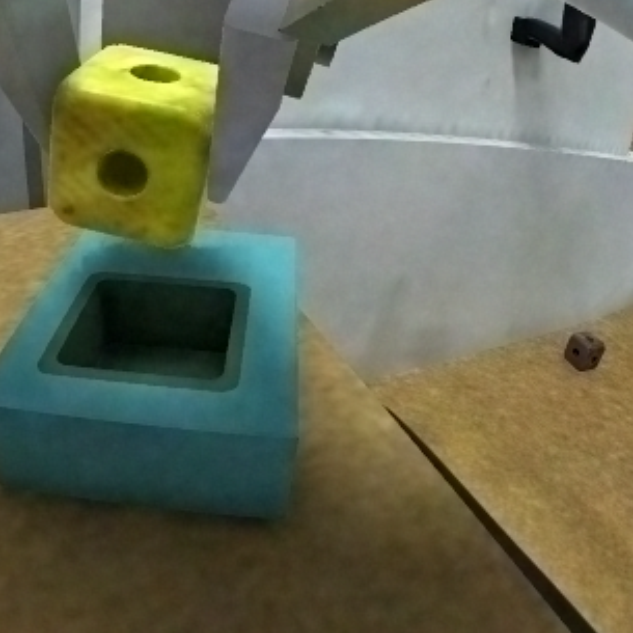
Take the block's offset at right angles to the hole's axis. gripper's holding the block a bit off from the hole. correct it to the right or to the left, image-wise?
to the right
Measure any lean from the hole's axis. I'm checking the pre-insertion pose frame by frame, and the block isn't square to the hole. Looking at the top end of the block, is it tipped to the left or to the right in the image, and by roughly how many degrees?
To the right, about 8°
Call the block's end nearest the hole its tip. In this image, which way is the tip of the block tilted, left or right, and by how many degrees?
Left, 8 degrees
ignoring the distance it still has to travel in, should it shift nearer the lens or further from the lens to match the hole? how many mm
nearer the lens, 24.7 mm
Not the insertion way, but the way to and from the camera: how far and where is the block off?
24.7 mm too far from the camera
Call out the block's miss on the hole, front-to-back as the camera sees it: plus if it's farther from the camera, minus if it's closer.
+24.7 mm
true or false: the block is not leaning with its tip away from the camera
false
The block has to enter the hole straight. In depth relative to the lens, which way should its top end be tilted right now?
Away from the lens
